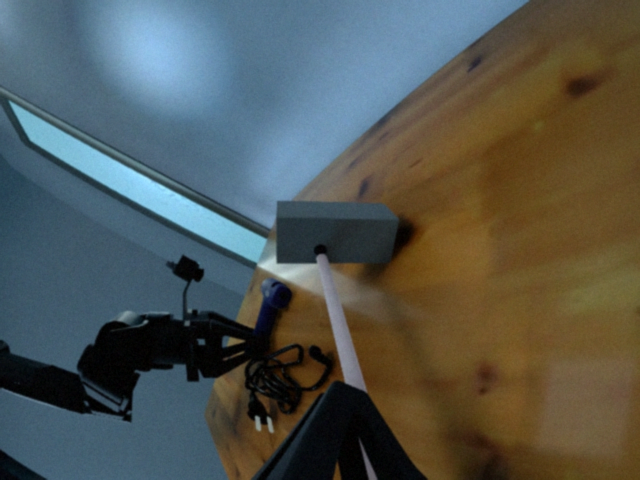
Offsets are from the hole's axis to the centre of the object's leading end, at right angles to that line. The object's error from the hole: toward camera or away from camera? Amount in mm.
Away from camera, 5.5 mm.

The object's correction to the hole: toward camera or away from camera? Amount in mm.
Toward camera, 5.5 mm.
